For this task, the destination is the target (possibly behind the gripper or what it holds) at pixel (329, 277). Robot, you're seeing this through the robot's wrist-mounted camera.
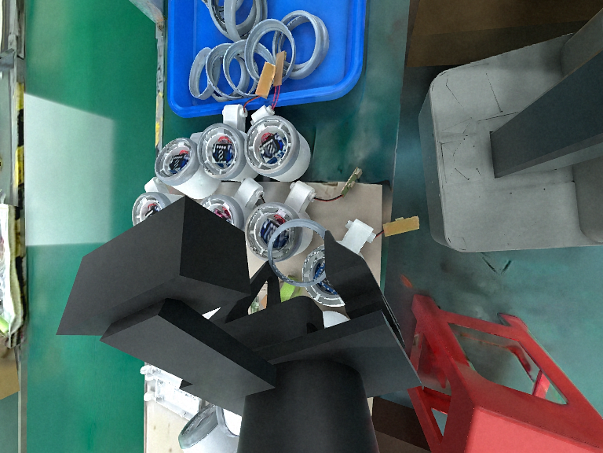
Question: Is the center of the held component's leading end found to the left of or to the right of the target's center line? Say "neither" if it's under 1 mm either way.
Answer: Left
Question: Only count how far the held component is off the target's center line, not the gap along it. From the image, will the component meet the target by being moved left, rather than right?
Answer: No
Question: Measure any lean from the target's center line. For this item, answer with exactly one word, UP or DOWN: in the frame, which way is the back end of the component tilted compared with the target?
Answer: DOWN
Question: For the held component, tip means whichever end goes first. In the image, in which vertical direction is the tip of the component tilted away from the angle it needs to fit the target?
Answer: Up
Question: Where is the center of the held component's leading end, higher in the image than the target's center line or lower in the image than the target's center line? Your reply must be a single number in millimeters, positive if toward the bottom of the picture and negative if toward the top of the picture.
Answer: -23
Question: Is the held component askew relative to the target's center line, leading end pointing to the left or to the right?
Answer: Left
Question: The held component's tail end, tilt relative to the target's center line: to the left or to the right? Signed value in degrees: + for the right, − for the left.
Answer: +9
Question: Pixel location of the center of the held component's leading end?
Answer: (301, 251)
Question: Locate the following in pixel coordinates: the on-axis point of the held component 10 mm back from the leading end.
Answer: (299, 255)
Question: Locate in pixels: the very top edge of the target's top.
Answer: (329, 249)
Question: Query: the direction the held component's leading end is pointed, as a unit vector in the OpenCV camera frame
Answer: [0.19, -0.16, 0.97]
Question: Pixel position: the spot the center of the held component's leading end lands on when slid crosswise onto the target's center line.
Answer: (327, 280)
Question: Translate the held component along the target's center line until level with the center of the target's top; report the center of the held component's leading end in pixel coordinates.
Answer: (304, 250)
